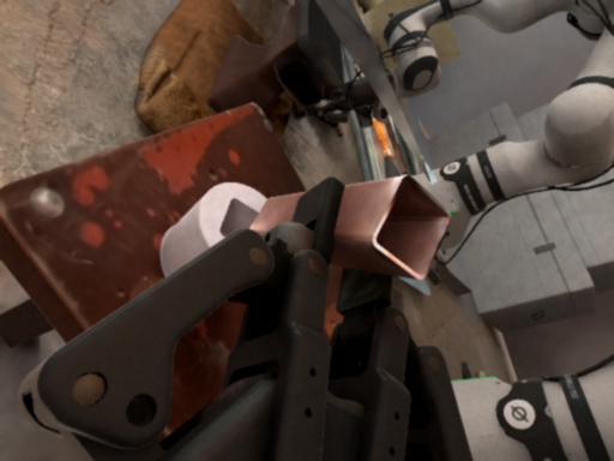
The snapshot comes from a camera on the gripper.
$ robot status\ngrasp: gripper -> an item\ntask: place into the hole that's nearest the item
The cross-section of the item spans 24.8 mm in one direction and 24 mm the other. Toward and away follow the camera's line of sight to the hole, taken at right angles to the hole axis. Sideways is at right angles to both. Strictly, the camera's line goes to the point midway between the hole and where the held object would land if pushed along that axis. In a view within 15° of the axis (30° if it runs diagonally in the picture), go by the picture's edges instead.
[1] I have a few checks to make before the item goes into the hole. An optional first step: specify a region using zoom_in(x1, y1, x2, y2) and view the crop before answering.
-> zoom_in(180, 60, 440, 320)
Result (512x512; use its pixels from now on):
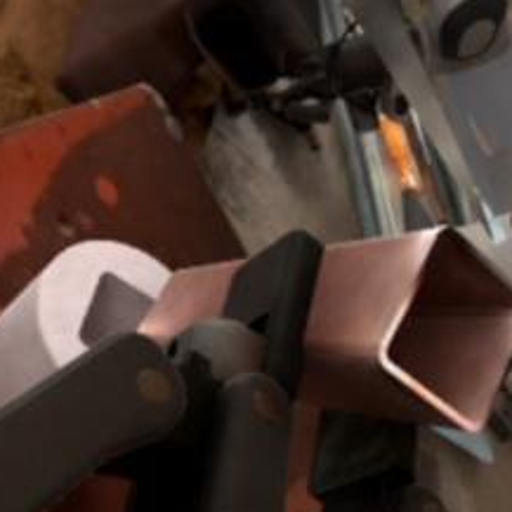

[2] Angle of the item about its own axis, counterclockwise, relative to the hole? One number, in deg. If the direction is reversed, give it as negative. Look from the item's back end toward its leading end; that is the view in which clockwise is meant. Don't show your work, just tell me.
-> -3

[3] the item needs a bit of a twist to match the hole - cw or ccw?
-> ccw

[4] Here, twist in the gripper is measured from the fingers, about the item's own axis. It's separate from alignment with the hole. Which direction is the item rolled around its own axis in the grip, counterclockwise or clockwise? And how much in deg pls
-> Clockwise, 1°

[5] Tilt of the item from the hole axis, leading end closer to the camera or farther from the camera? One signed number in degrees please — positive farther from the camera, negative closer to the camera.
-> 25

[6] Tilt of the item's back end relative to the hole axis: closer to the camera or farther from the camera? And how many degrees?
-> Closer, 25°

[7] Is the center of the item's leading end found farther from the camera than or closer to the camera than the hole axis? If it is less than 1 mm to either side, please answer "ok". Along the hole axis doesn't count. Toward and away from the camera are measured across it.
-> Farther

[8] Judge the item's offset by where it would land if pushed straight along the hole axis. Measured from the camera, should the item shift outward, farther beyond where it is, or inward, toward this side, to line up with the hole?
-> Inward
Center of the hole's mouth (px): x=128, y=325
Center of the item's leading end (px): x=188, y=327
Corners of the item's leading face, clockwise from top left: x=176, y=265, x=242, y=313, x=199, y=388, x=129, y=343
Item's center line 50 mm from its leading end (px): x=277, y=328
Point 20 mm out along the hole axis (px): x=168, y=294
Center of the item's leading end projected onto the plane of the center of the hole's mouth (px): x=170, y=340
